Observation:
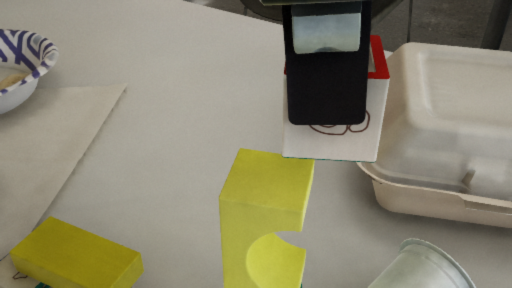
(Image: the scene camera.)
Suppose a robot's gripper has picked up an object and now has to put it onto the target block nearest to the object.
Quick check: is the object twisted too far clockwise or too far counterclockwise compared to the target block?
counterclockwise
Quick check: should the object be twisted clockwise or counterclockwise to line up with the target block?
clockwise
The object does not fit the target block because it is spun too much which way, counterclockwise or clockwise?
counterclockwise
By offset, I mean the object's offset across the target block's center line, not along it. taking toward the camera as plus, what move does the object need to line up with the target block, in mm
+4.4 mm
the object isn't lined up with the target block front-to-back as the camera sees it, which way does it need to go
forward, toward the camera
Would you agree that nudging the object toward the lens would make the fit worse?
No
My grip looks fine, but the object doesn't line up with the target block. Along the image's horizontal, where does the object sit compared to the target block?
To the right of it.
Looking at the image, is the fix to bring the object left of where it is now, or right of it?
The fix is to bring it left.
